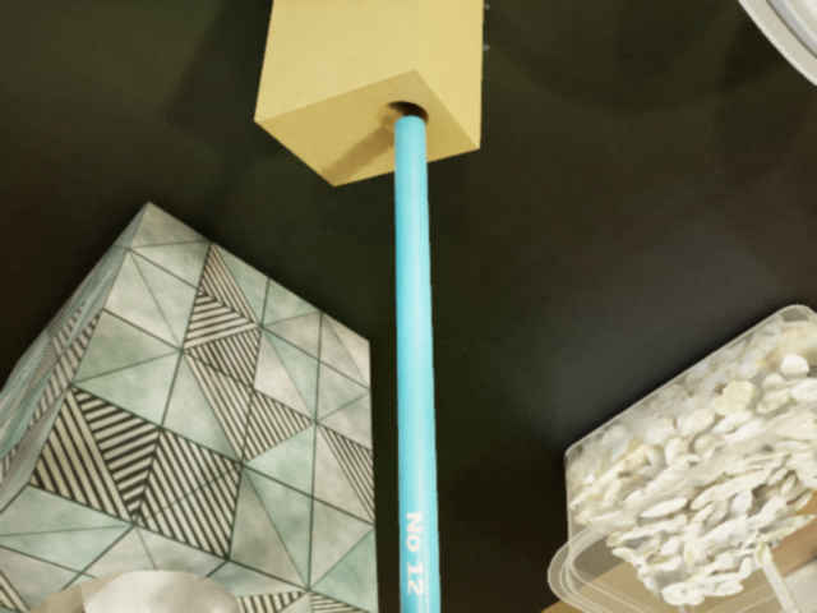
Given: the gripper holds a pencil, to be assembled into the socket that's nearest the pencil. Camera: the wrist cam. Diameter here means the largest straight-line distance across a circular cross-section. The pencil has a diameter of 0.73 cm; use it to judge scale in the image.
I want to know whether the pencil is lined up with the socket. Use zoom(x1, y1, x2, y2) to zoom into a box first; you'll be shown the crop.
zoom(350, 70, 510, 230)
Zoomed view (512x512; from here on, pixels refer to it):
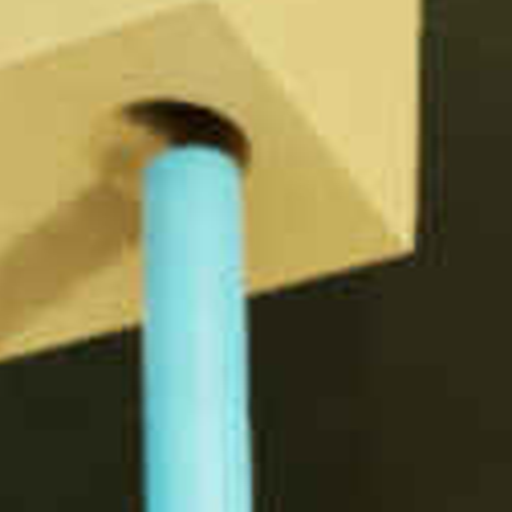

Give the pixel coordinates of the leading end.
[191, 169]

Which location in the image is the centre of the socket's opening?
[168, 153]

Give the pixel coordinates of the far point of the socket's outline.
[165, 203]

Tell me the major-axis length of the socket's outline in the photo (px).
167 px

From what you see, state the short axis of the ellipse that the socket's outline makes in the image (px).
103 px

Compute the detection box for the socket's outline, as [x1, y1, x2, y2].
[84, 99, 251, 203]

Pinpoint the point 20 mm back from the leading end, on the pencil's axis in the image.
[196, 411]

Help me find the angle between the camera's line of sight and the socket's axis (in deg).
54°

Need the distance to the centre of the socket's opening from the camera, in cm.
16.8 cm

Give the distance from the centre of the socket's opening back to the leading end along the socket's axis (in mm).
1.4 mm

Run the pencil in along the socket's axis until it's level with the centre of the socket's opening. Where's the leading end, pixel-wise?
[192, 153]

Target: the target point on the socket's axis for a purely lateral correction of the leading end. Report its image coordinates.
[167, 169]

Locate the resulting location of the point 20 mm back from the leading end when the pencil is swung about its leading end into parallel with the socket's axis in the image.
[175, 408]

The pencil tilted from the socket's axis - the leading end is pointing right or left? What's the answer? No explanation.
Left

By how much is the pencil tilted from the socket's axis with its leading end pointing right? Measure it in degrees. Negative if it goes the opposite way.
-4
